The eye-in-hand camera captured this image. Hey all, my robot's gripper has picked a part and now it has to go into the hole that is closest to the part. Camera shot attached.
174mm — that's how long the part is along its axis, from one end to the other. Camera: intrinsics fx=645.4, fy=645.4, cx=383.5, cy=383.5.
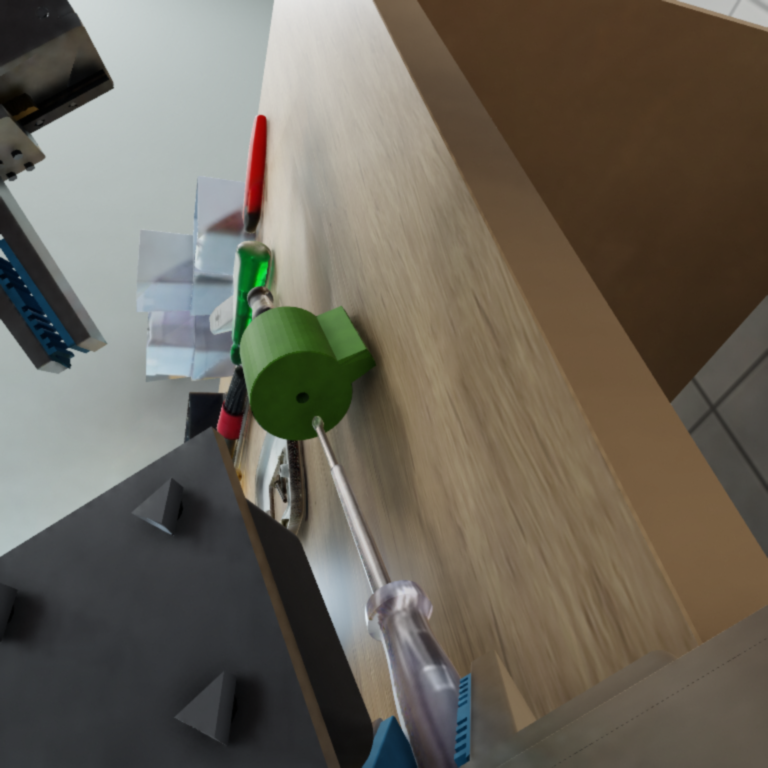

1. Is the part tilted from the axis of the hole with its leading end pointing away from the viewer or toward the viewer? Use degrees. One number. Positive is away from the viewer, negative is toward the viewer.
-0.7
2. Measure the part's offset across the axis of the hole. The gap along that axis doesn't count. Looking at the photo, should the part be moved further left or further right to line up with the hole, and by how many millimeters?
Further left, 2 mm
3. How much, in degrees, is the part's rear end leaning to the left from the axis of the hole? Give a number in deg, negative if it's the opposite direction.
-0.8
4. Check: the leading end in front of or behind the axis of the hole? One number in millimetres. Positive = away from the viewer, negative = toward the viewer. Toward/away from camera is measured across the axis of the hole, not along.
+4
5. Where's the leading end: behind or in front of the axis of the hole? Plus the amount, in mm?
behind, 4 mm
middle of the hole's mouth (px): x=302, y=397
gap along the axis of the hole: 12 mm
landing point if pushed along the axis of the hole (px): x=310, y=403
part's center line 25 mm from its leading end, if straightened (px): x=329, y=456
